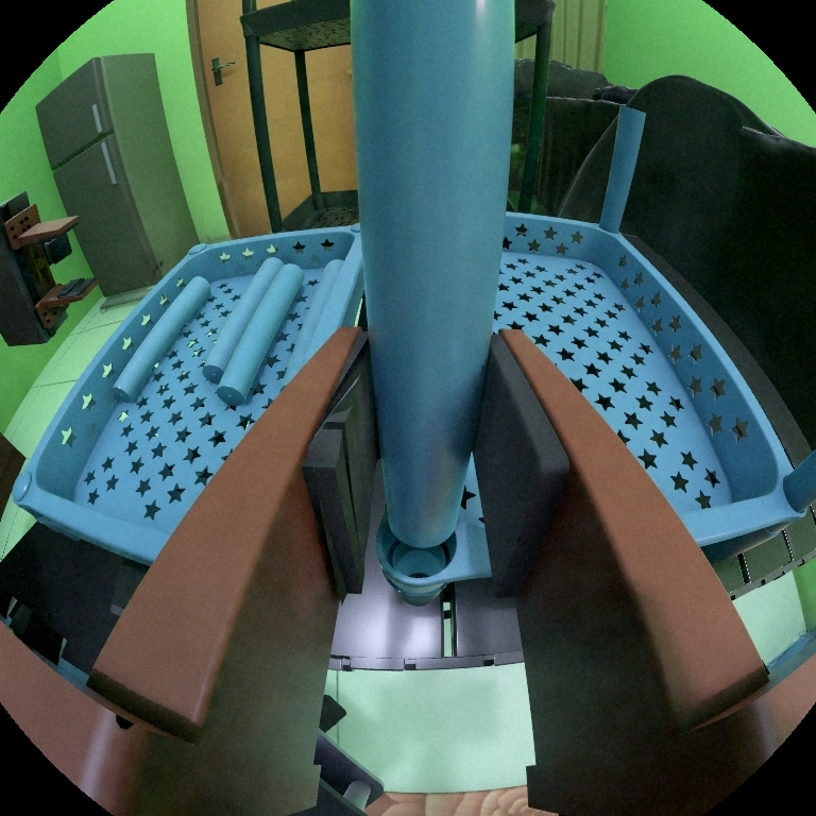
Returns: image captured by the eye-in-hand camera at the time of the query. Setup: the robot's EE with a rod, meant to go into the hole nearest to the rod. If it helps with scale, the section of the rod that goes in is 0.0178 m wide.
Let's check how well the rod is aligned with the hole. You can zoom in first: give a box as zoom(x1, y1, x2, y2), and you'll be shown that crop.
zoom(260, 280, 590, 610)
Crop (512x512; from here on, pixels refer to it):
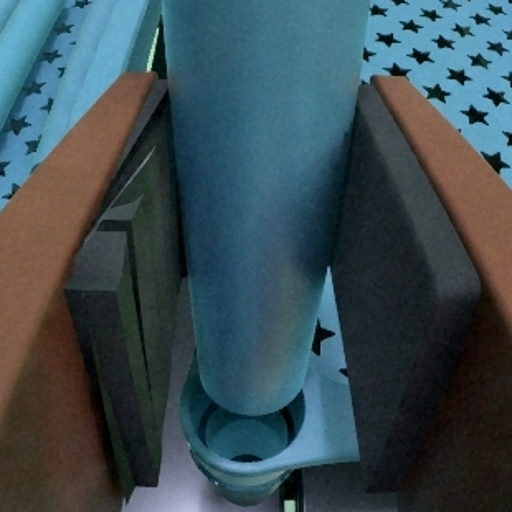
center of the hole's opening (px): [247, 406]
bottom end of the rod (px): [252, 373]
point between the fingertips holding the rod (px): [262, 177]
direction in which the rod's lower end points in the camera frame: [0.01, 0.78, 0.62]
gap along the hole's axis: 2.7 mm
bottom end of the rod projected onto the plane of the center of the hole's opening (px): [252, 379]
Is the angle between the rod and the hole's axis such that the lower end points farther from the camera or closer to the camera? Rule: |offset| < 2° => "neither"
closer
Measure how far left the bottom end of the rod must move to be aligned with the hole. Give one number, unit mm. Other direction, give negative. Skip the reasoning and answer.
+0.7
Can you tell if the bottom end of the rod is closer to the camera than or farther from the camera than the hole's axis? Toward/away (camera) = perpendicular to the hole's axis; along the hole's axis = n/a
farther
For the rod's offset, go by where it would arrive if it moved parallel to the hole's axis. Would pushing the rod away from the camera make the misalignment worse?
Yes
